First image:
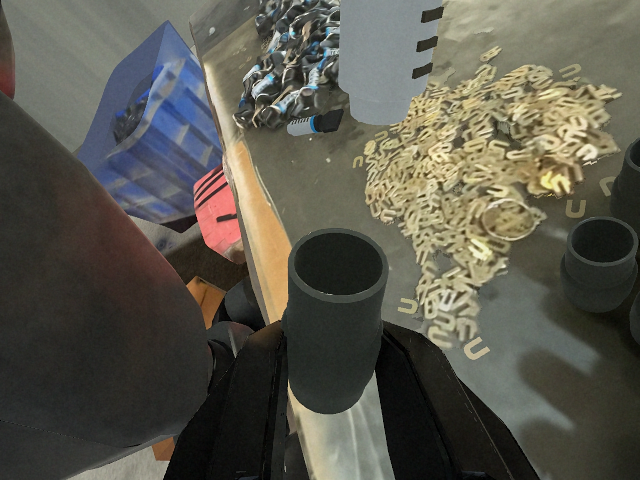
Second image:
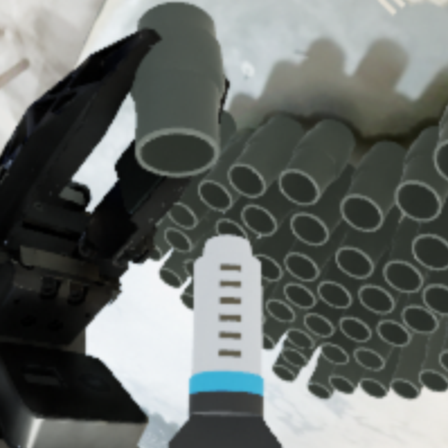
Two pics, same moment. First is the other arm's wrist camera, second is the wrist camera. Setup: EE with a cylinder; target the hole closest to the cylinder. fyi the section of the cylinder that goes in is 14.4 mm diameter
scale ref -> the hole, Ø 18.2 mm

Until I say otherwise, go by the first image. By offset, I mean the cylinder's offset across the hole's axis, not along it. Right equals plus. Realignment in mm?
-4 mm
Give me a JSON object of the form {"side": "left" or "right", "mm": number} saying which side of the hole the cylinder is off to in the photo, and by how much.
{"side": "right", "mm": 4}
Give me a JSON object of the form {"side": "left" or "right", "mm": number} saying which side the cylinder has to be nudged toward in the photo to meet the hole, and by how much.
{"side": "left", "mm": 4}
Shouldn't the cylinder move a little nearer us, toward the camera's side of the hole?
Yes
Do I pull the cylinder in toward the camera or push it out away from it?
Pull it in toward the camera, 11 mm.
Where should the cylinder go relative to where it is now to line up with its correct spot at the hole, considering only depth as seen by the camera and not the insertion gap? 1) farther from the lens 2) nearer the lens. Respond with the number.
2
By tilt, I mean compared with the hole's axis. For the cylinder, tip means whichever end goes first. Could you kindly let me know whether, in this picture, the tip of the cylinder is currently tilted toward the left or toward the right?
The tip is tilted toward the right.
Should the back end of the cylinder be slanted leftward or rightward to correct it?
It should be slanted rightward.
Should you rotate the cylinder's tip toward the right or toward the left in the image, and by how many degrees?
Toward the left, 2°
